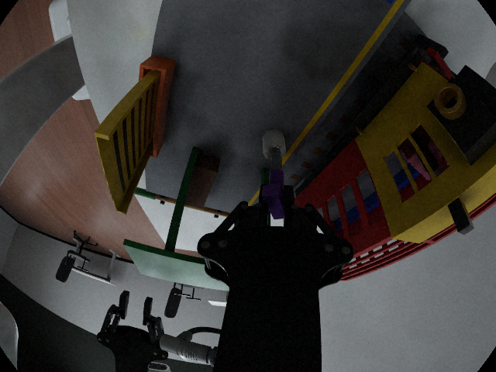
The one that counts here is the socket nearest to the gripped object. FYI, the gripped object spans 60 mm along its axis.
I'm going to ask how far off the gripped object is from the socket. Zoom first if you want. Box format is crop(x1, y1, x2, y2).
crop(230, 100, 330, 200)
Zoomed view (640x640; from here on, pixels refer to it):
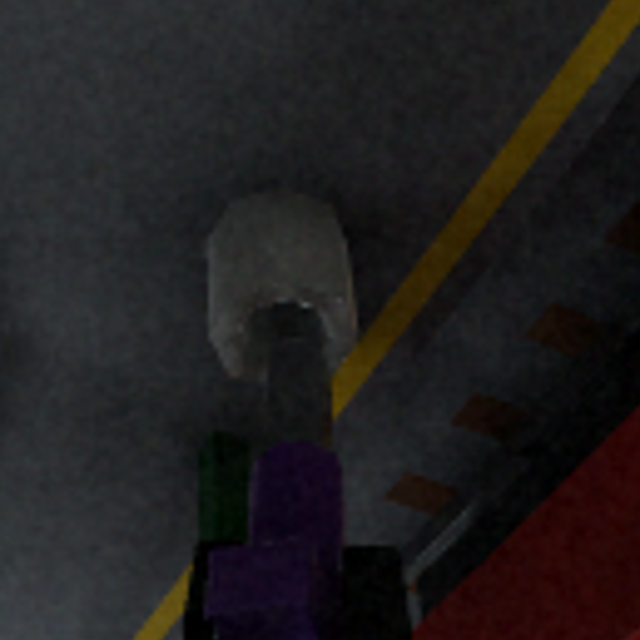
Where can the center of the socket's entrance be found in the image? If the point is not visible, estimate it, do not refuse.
[284, 339]
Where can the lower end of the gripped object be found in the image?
[300, 350]
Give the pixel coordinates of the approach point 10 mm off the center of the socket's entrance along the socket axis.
[287, 384]
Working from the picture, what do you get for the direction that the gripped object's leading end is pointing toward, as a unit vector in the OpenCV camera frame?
[0.11, -0.79, 0.61]
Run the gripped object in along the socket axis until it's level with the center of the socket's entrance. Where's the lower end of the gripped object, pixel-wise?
[297, 313]
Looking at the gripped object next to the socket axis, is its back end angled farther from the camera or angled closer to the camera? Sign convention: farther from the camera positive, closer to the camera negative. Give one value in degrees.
-1
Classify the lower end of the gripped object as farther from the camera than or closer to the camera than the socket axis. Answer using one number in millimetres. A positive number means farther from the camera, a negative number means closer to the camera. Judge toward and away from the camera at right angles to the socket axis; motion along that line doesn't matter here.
-5.2
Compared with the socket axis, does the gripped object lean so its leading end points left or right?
right
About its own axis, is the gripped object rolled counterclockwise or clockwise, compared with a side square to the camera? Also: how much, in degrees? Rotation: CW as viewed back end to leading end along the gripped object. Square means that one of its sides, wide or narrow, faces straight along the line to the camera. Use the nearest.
Hard to tell from this view: probably between 3 degrees counterclockwise and 35 degrees counterclockwise. I'd look again from closer, or from another side.
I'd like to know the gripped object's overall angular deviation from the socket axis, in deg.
4
